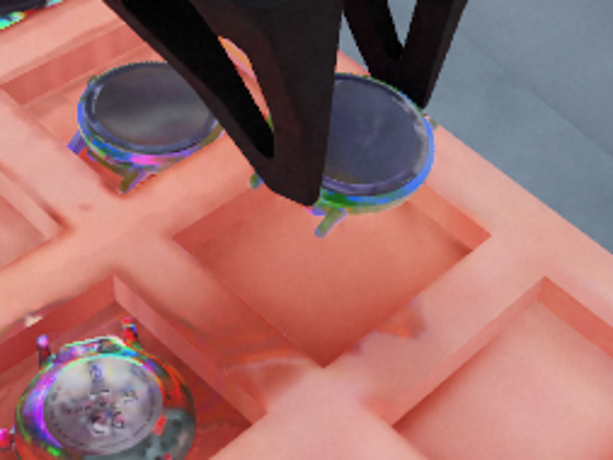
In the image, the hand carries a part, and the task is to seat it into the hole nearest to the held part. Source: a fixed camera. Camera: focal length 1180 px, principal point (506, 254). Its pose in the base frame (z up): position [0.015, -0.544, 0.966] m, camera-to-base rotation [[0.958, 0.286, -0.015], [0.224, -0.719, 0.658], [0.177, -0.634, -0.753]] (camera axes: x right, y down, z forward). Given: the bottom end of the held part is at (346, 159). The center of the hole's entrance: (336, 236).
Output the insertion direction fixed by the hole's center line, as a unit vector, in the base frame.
[0.00, 0.00, -1.00]
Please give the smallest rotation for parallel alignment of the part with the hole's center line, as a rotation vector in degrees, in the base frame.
[-4, -6, 0]
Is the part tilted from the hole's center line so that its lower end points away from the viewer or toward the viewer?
Away
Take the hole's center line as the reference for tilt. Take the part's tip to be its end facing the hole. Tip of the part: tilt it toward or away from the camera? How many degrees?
Toward, 5°
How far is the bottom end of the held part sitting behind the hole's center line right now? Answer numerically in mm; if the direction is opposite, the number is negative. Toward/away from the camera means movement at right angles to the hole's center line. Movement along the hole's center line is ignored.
-0.8
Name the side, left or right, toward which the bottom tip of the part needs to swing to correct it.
right
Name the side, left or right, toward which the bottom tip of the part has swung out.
left
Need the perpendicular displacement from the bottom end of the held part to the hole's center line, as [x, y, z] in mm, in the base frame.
[-0.5, 0.7, 0.0]
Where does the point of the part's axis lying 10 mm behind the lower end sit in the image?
(352, 134)
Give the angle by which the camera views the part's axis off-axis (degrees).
39 degrees
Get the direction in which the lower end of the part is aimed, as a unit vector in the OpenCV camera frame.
[-0.27, 0.55, 0.79]
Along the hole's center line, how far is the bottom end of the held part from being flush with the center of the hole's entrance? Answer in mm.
31.8 mm
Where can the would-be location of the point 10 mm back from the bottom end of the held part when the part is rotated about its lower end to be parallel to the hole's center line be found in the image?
(349, 131)
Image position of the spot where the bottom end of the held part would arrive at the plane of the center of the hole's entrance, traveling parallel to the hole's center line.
(337, 238)
